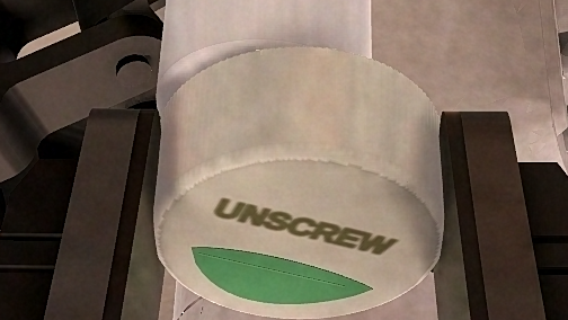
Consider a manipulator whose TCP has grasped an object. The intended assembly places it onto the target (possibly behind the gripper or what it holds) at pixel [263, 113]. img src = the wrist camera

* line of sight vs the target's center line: 56 degrees
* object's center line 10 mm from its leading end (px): [299, 214]
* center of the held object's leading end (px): [300, 140]
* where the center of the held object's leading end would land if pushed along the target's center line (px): [301, 114]
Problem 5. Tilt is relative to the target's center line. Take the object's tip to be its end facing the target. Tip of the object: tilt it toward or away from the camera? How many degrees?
Toward, 5°
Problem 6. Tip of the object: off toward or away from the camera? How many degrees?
Away, 5°
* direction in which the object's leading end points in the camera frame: [-0.01, -0.72, 0.69]
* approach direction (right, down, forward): [0.01, -0.78, 0.62]
